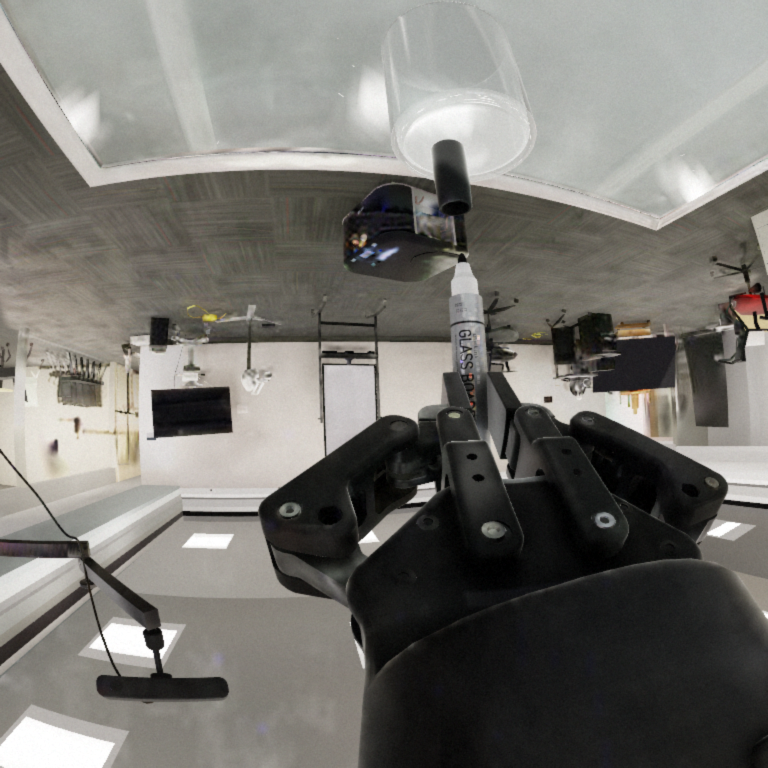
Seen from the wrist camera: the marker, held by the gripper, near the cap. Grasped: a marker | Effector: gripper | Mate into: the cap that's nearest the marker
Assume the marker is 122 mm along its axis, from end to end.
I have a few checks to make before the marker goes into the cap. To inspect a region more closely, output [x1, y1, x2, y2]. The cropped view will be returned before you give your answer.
[380, 150, 550, 320]
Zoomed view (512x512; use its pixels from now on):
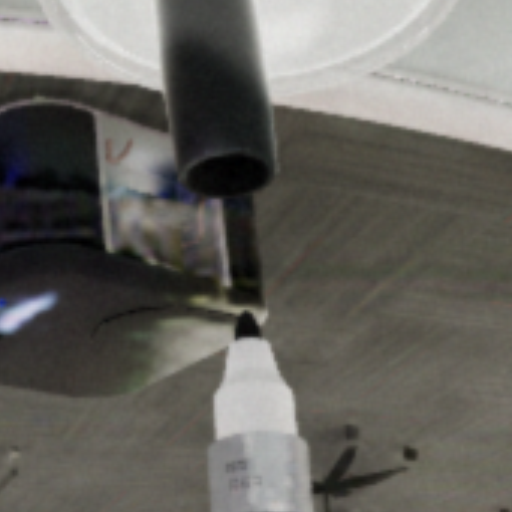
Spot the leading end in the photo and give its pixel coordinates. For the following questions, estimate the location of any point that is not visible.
(245, 311)
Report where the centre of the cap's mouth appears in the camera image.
(228, 175)
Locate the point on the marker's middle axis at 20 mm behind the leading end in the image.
(255, 424)
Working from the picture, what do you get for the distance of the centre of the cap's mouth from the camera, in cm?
19.5 cm
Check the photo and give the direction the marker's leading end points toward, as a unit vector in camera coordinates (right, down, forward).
[-0.01, -0.99, 0.15]
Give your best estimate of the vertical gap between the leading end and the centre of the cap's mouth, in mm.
20.1
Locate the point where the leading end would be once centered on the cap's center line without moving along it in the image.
(241, 286)
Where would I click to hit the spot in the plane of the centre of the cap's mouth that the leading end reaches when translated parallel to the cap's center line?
(233, 204)
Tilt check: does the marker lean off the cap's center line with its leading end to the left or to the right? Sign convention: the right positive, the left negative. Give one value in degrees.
+1
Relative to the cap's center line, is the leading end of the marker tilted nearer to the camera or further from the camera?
further
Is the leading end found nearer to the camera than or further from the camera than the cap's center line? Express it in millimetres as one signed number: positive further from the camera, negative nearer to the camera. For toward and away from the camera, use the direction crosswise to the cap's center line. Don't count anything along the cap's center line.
+9.8
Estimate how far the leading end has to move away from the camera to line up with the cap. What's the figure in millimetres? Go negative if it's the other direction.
-9.8
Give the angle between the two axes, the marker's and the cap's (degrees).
4
